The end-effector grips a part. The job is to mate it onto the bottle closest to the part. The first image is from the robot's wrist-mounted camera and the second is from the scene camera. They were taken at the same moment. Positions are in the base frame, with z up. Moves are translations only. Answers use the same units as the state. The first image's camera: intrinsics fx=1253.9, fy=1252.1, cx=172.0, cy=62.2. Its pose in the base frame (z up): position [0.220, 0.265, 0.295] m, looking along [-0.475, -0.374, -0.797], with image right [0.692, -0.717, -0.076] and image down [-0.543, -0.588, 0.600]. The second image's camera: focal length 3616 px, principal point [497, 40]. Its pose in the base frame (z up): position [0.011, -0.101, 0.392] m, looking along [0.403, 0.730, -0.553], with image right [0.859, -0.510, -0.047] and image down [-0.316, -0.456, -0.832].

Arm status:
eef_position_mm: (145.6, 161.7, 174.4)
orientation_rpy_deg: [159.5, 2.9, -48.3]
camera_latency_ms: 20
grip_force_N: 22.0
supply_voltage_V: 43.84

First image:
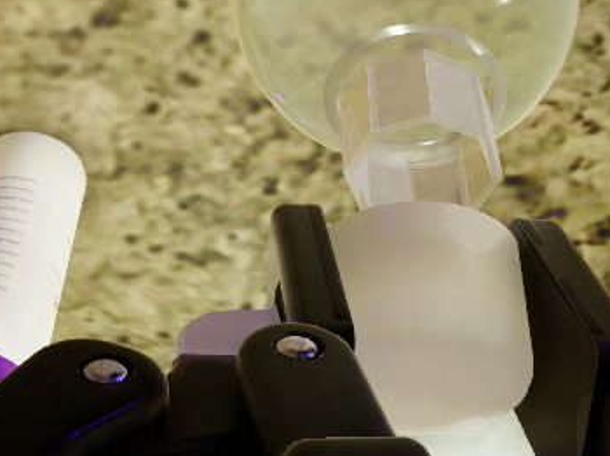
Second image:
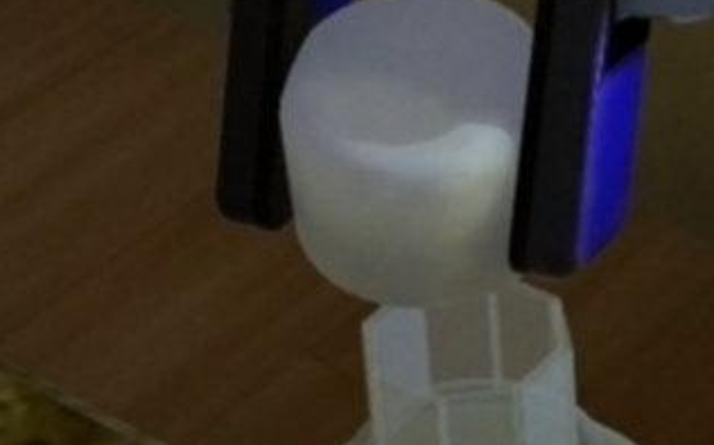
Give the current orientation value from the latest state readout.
[159.5, 2.9, -48.3]
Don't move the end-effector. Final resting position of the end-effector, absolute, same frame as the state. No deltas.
(145.6, 161.7, 174.4)
